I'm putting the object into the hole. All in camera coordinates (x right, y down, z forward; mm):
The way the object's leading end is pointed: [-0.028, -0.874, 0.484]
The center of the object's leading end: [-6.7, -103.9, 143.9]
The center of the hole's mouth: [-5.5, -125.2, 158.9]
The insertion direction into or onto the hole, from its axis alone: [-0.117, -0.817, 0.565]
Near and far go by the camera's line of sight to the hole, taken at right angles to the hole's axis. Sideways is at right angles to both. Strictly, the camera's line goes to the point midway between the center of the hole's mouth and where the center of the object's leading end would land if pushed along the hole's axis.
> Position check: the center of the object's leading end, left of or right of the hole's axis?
Left
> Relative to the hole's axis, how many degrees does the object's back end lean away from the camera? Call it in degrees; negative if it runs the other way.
4.3
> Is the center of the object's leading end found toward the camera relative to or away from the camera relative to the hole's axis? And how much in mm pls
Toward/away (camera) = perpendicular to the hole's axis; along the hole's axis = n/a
Toward, 1.2 mm
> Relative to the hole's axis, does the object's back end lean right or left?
Left
